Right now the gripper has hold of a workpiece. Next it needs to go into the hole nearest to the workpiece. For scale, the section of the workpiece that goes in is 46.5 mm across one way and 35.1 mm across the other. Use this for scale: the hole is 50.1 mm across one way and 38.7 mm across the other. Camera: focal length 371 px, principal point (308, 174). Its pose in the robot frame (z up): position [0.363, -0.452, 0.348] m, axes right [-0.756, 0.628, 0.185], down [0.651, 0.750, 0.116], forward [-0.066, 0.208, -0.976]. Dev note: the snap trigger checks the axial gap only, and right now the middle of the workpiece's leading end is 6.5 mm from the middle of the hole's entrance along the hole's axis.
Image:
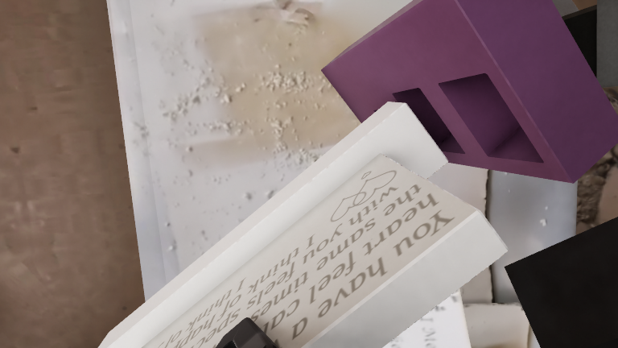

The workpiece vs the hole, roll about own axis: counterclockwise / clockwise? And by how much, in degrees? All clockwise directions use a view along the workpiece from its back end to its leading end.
0°
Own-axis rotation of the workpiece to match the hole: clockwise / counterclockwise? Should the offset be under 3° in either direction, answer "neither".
neither
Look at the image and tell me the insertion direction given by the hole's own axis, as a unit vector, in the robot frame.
[-1.00, 0.00, 0.00]
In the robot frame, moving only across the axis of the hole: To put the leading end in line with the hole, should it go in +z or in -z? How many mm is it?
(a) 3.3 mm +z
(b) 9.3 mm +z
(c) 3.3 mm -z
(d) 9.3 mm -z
a
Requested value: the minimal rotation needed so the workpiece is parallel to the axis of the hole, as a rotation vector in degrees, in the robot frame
[0, -8, 0]
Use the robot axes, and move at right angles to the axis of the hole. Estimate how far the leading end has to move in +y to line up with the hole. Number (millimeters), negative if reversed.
-0.9
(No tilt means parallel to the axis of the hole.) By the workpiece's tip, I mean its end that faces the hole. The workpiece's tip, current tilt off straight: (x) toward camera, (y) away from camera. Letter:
x
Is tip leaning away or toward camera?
toward
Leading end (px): (417, 129)
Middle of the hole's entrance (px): (426, 122)
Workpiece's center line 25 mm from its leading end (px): (387, 154)
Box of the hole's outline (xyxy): [391, 87, 466, 154]
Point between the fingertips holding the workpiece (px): (256, 342)
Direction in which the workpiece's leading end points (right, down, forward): [0.77, -0.63, -0.07]
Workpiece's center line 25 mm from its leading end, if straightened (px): (388, 154)
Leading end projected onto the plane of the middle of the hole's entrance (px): (425, 123)
